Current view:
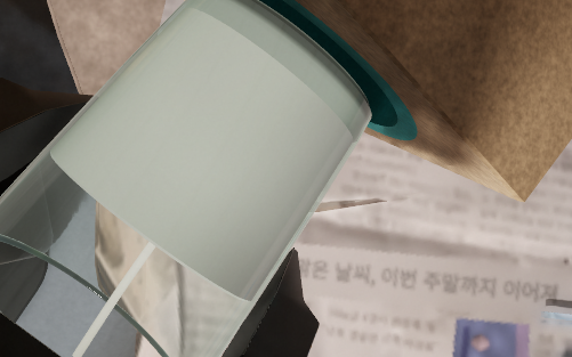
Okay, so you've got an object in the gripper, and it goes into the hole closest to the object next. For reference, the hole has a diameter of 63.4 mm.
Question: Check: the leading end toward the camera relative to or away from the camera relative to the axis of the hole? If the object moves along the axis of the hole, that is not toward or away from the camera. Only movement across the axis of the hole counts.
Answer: toward
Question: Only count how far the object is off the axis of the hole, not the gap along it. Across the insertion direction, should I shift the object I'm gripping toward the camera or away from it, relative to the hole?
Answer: I should shift it away from the camera.
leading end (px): (289, 50)
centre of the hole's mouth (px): (296, 49)
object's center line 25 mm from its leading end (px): (228, 129)
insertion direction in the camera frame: [0.61, -0.79, 0.06]
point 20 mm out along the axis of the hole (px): (247, 110)
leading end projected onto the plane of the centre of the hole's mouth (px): (294, 44)
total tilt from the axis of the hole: 0.5°
